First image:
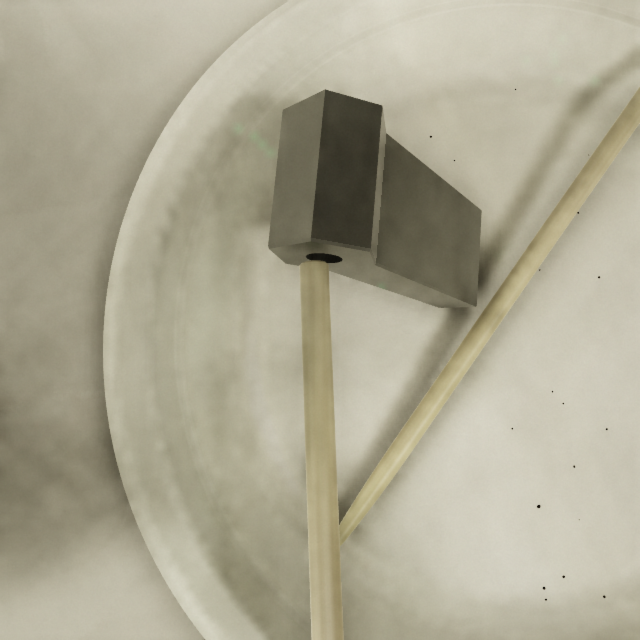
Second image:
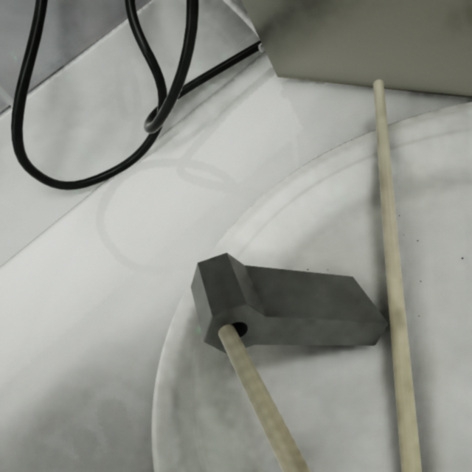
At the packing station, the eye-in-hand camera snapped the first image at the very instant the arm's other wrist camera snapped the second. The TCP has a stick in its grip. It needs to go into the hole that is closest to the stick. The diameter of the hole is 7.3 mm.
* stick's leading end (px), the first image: [313, 263]
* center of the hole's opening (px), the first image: [324, 258]
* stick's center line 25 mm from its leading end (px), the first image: [318, 398]
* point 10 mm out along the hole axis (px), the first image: [319, 307]
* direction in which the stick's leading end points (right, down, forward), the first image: [-0.04, -0.99, 0.11]
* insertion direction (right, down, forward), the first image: [0.09, -0.99, 0.12]
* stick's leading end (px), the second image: [226, 330]
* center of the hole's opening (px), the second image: [236, 330]
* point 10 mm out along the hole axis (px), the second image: [244, 353]
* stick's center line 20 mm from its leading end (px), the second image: [249, 377]
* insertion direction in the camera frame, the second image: [-0.24, -0.53, 0.81]
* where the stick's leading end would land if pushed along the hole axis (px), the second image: [224, 325]
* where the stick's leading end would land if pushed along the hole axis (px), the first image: [315, 250]
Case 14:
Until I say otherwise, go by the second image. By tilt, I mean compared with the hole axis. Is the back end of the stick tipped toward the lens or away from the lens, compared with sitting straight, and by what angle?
Toward the lens, 2°
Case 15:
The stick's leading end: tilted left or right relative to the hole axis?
left
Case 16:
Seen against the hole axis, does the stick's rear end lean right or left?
right
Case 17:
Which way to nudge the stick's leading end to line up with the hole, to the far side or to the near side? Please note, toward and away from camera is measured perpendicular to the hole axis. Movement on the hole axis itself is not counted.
far side
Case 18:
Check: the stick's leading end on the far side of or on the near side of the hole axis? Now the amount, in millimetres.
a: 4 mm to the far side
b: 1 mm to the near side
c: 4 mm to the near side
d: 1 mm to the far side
c
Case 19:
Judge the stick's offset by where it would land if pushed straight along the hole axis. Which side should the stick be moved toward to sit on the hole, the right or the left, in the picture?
right
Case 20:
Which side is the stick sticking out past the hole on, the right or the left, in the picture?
left
